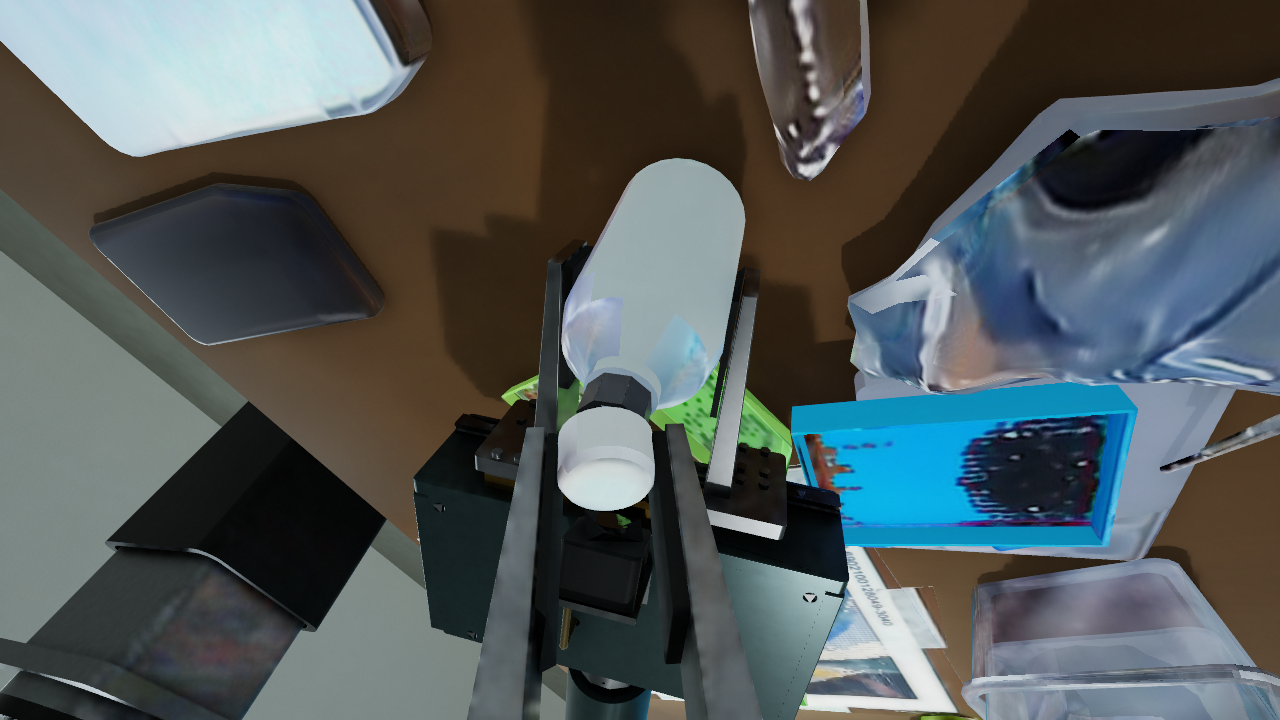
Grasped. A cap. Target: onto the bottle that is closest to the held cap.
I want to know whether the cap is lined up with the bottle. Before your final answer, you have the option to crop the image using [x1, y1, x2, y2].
[510, 340, 670, 500]
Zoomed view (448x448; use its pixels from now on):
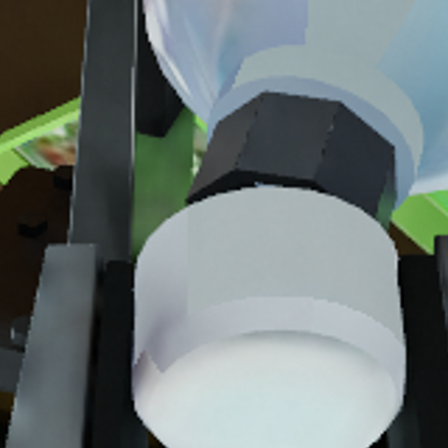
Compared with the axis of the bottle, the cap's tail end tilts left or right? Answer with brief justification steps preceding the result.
Leading end at (268, 278)
10 mm back along its center line: (271, 376)
If it were straight, that would be at (233, 375)
The difference has a component of 36.4 px right
At about 12.75 px/mm, that's 36.4 / 12.75 = 2.9 mm
Its tail end leans asin(2.9 / 10) = 17° that way, so its leading end points left
So: Right
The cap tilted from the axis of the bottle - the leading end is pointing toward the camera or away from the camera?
Away
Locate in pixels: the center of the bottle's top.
(279, 238)
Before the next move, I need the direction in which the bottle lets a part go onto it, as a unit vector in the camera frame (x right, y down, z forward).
[0.23, -0.66, 0.71]
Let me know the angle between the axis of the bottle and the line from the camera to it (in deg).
52°
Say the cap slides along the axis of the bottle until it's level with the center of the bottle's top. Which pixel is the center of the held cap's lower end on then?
(278, 247)
